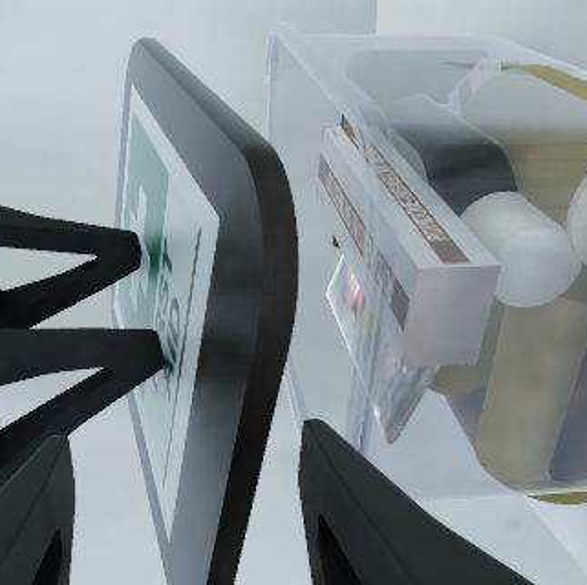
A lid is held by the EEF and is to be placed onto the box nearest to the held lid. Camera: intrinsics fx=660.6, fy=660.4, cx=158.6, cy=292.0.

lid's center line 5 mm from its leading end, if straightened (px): [154, 282]
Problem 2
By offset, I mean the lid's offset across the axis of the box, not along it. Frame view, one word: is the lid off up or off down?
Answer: down
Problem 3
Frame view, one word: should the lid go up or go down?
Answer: up
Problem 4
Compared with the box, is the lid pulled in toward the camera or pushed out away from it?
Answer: Pulled in
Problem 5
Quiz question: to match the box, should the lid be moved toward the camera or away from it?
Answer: Away from it
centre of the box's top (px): [291, 236]
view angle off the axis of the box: 81°
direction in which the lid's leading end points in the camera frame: [0.98, 0.00, 0.20]
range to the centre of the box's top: 24.5 cm
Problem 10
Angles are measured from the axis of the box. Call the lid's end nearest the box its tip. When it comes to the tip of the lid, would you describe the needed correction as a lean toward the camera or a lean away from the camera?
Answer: Toward
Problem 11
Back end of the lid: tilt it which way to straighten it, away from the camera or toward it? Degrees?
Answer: Away from the camera, 14°
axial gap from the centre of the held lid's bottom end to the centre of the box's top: 44.2 mm
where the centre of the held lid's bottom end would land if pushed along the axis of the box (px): [305, 277]
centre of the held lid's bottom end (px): [169, 282]
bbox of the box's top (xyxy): [257, 12, 384, 571]
